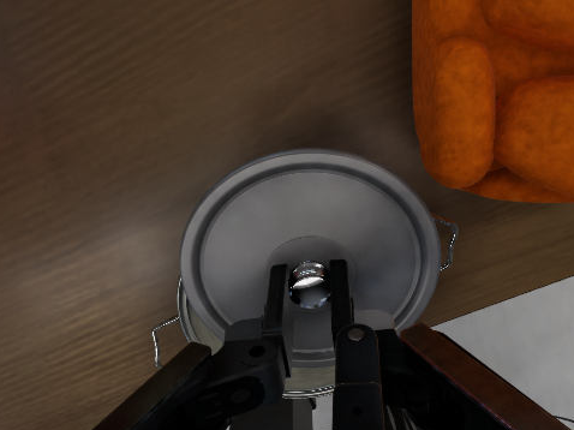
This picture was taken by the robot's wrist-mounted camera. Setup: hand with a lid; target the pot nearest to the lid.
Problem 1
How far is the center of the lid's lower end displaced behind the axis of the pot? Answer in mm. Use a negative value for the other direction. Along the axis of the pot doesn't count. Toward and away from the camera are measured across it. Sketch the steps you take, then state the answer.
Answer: Leading end at (310, 264), pot at (295, 310)
Gap along the axis ≈ 7.3 mm
Pushed straight on, it lands at (310, 255)
Its miss has a component of 54.4 px toward the viewer
Scale that way ≈ 2.12 px/mm
Offset = 54.4 / 2.12 = 25.7 mm
=> -25.7

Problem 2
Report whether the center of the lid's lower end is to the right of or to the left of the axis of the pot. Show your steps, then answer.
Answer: Leading end at (310, 264), pot at (295, 310)
Gap along the axis ≈ 7.3 mm
Pushed straight on, it lands at (310, 255)
Its miss has a component of 15.2 px to the right
Scale that way ≈ 2.46 px/mm
Offset = 15.2 / 2.46 = 6.2 mm
=> right

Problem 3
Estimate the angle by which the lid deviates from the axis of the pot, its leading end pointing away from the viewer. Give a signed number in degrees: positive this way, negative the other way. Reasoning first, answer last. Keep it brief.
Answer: If it were straight, the lid would be seen about 28° from end-on
It's seen about 33° from end-on
Its back end leans 33 - 28 = 5° away from the viewer, so its leading end points toward the viewer
=> -5
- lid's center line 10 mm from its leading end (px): (311, 279)
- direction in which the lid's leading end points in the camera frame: [-0.01, -0.54, 0.84]
